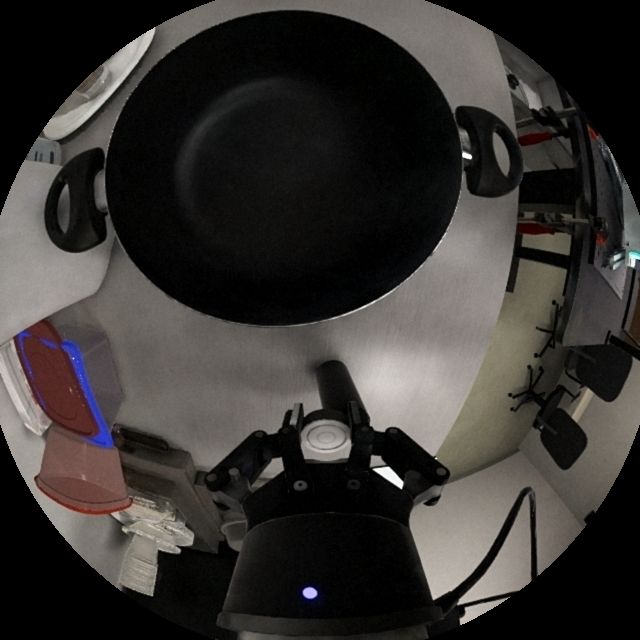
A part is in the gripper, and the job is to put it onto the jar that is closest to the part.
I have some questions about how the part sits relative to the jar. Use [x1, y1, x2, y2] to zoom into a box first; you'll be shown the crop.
[220, 320, 390, 490]
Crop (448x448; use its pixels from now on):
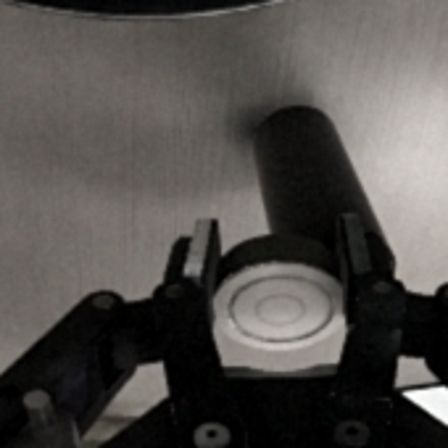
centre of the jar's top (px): [340, 279]
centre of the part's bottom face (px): [279, 280]
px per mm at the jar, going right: 2.9
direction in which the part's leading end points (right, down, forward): [-0.01, -0.36, 0.93]
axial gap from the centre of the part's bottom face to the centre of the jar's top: 9.9 mm
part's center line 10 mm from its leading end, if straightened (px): [284, 303]
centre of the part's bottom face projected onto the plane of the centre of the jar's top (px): [274, 258]

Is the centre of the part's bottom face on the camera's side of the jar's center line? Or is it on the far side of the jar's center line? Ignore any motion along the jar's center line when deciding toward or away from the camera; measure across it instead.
camera's side

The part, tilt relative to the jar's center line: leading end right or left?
right

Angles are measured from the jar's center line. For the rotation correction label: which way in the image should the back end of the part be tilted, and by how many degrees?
Right, 7°
